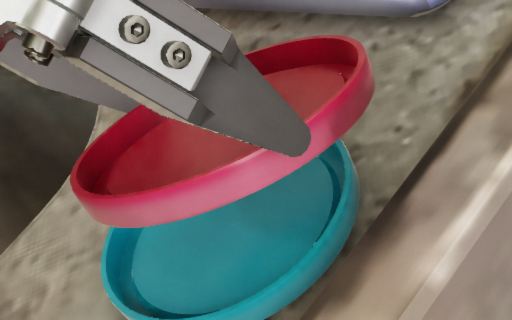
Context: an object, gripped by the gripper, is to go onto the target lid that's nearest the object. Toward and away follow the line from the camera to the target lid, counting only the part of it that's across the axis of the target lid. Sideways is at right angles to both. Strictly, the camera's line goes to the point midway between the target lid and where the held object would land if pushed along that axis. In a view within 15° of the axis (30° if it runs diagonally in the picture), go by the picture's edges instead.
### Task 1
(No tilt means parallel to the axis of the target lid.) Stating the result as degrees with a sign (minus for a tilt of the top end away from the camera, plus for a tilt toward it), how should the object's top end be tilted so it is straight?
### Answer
+14°

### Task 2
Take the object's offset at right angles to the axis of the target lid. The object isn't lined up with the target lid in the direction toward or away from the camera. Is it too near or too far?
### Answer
Too near

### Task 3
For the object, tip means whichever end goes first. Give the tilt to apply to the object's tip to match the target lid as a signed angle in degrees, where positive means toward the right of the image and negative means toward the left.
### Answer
+7°

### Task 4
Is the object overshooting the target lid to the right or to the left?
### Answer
right

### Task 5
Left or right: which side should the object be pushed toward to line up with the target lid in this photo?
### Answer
left
